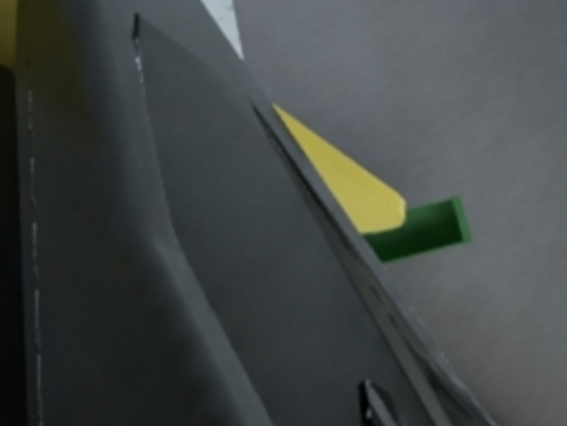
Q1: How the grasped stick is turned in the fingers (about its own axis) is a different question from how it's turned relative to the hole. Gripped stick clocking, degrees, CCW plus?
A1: -17°

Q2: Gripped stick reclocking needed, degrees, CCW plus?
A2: +17°

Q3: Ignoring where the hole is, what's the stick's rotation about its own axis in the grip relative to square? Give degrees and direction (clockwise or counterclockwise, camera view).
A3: 17° clockwise

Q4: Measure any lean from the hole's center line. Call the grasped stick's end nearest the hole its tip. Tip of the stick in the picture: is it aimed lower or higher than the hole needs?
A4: lower

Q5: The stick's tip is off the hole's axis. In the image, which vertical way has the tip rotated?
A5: Down

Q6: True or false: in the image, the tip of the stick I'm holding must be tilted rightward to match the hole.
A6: False

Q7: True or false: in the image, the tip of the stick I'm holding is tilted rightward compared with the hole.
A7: True

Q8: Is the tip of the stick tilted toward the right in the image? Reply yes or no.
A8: yes

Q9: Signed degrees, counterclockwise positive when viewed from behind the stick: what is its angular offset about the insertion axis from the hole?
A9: -12

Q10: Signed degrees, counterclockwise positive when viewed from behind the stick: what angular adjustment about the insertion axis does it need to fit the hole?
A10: +12
